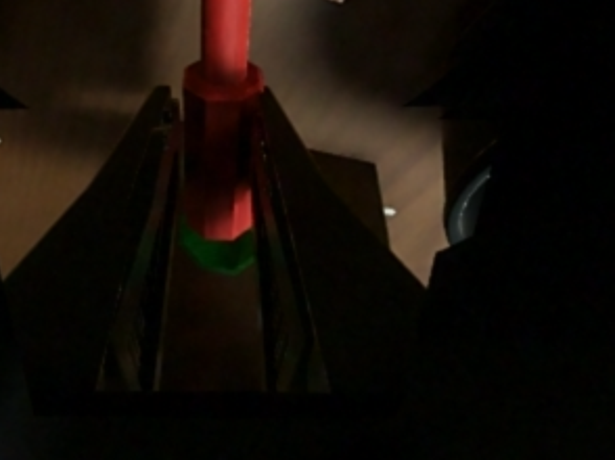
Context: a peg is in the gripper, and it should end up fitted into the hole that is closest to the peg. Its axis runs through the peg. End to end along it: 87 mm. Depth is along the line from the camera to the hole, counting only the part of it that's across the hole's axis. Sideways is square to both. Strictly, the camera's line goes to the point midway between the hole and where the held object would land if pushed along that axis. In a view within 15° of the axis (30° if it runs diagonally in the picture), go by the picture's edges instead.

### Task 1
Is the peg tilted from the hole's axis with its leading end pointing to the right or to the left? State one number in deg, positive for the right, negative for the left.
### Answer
17
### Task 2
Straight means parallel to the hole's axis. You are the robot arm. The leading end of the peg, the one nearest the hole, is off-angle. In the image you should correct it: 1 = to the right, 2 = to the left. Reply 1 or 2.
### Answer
2
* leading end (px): (218, 218)
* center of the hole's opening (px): (219, 237)
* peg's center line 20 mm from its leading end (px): (220, 145)
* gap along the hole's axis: 7.1 mm
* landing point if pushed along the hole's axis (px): (209, 236)
